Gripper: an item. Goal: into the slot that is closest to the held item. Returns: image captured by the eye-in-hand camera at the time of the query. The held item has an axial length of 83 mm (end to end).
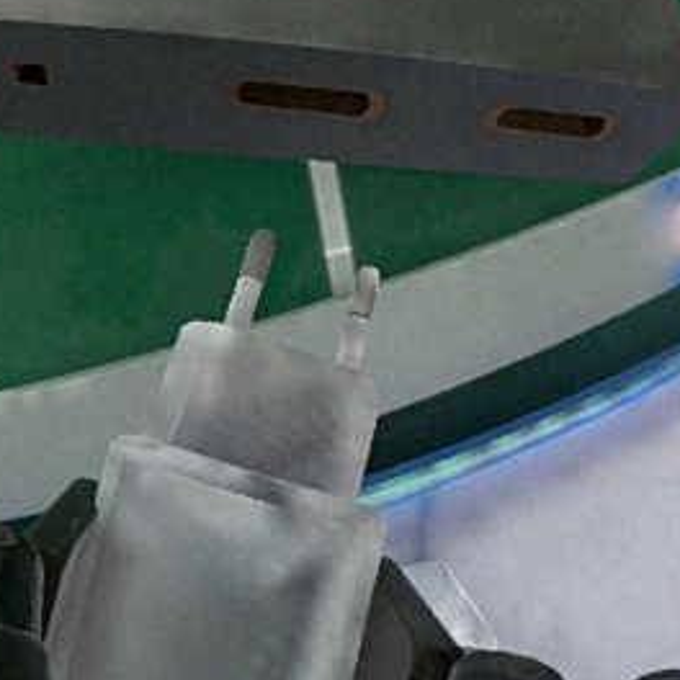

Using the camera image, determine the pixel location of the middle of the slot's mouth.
(303, 98)

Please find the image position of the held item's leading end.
(319, 249)

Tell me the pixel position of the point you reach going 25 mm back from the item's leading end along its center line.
(278, 393)

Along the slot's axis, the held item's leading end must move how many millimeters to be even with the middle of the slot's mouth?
35 mm

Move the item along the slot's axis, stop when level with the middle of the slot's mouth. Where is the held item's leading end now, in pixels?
(317, 79)

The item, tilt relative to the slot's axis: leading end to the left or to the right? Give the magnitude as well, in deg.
15° right

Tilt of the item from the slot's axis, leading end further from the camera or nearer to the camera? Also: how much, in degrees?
2° further

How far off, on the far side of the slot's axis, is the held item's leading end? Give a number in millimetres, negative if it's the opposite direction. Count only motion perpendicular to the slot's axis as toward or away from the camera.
-6

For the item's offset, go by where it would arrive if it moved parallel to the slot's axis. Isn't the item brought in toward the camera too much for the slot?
Yes
